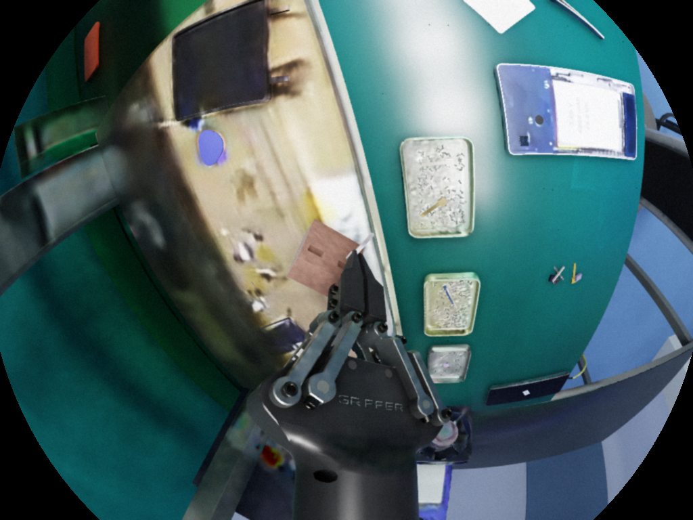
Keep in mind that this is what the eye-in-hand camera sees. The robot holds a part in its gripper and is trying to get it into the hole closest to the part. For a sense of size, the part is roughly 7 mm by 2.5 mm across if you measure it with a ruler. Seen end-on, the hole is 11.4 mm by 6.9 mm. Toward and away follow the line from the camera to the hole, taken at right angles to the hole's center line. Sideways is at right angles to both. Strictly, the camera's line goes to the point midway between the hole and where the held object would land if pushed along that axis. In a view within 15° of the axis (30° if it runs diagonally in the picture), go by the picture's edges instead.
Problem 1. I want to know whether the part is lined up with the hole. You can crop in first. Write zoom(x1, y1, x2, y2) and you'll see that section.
zoom(300, 220, 400, 320)
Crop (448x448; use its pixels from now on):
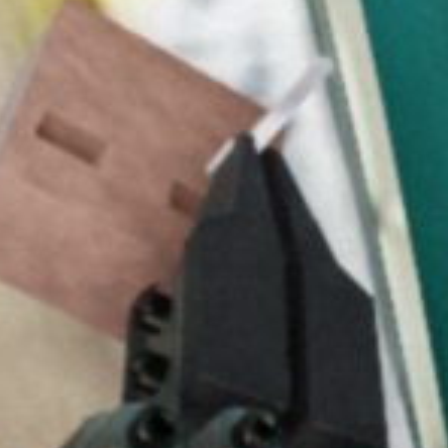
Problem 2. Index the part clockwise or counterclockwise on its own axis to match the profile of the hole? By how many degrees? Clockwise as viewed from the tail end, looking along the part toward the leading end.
Hard to tell from this view: probably between 20 degrees clockwise and 7 degrees counterclockwise. I'd look again from closer, or from another side.
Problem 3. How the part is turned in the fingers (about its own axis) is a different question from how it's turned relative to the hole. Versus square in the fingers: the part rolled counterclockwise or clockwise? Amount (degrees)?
Unclear from this view: probably between 18 degrees clockwise and 9 degrees counterclockwise. I'd look again from closer, or from another side.
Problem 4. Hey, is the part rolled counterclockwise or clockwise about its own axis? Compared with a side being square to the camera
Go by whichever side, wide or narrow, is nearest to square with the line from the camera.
Counterclockwise
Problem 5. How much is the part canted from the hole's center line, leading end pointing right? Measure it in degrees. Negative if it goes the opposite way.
-1
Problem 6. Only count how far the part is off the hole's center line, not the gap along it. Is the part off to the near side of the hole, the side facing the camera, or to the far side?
far
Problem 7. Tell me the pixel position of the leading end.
(225, 179)
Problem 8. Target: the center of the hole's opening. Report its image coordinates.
(200, 208)
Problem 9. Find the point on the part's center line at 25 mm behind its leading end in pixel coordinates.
(314, 76)
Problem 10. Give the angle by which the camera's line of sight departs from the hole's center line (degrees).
53 degrees
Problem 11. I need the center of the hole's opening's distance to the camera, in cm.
18.0 cm
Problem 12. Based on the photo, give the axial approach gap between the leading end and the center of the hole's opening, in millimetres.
3.8 mm
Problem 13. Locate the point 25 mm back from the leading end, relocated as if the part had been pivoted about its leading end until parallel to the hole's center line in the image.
(312, 77)
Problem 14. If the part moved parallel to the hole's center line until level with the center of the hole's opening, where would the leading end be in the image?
(213, 193)
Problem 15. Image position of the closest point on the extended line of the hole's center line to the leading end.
(212, 194)
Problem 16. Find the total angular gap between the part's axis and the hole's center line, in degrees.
2 degrees
